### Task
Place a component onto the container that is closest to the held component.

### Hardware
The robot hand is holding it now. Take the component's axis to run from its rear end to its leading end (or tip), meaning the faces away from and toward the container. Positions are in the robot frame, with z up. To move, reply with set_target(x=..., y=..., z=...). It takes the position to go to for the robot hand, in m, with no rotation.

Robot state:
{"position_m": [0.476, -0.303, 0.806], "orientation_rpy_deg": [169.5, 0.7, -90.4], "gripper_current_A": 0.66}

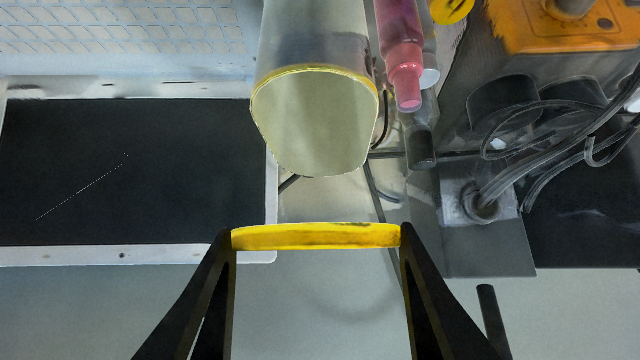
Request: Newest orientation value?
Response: [169.5, 0.7, -90.4]
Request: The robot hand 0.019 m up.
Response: set_target(x=0.476, y=-0.303, z=0.825)
